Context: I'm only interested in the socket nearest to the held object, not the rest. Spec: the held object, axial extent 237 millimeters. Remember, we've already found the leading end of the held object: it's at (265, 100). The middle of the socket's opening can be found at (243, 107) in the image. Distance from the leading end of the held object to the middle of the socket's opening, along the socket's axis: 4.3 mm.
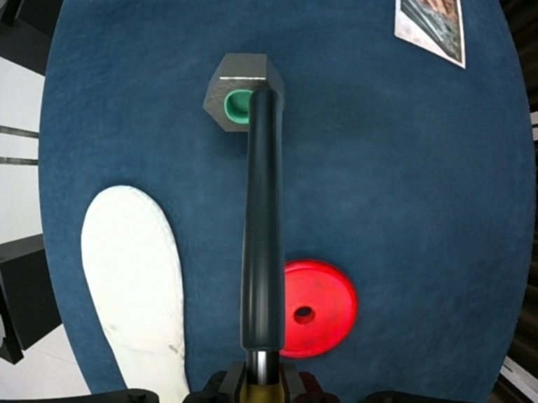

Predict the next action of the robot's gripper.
Shift the held object 13.2 mm left and 10.1 mm farther from the camera. Then guide it straight in.
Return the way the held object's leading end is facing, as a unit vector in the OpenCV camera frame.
[0.00, -0.89, 0.46]
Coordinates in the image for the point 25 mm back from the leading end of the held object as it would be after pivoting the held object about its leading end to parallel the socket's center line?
(264, 129)
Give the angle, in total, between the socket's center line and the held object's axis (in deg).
2
